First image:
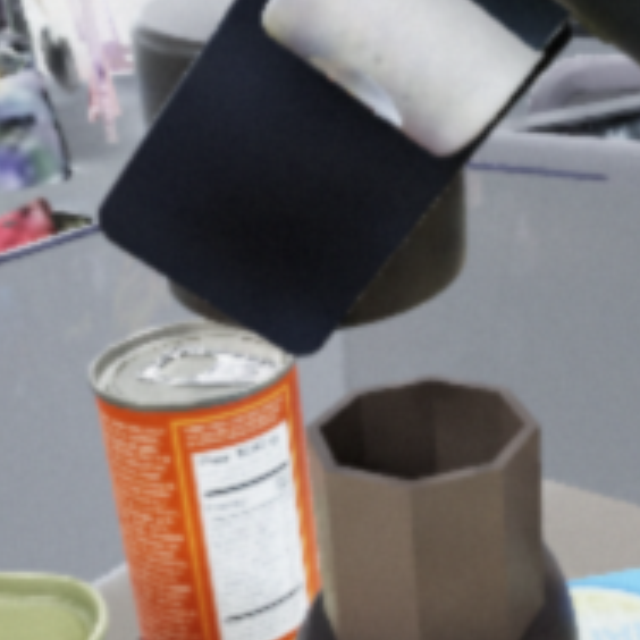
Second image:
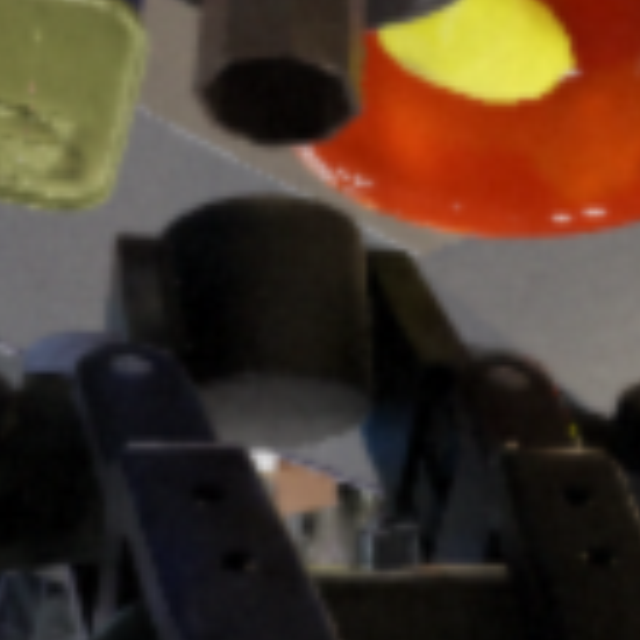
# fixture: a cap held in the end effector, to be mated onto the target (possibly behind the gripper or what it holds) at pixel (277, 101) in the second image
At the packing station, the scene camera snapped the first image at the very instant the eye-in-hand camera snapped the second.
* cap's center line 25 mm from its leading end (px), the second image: (263, 409)

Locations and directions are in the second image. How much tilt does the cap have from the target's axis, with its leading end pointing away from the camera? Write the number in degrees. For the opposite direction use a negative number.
1

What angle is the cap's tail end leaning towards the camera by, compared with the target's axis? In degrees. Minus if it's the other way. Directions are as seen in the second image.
1
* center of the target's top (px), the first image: (421, 425)
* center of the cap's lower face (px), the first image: (318, 259)
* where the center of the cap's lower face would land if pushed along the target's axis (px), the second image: (267, 136)

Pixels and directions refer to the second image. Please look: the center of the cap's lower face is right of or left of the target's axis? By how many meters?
left, 0.0011 m
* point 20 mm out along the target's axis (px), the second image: (268, 220)
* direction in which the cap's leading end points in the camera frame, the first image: [0.01, 0.88, 0.47]

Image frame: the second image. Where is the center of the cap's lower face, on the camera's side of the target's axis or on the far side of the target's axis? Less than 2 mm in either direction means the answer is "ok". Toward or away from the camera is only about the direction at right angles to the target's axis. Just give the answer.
far side

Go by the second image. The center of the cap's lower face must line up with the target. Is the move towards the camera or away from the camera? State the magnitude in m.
towards, 0.0092 m
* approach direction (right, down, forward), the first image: [0.03, 0.93, 0.37]

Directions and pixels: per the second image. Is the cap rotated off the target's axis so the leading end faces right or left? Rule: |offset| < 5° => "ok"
left
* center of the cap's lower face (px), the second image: (258, 247)
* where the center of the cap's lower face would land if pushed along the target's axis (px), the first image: (336, 426)
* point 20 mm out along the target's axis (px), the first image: (408, 251)

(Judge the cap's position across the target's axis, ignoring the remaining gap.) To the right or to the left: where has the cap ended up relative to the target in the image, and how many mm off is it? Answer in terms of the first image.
To the left, 9.1 mm
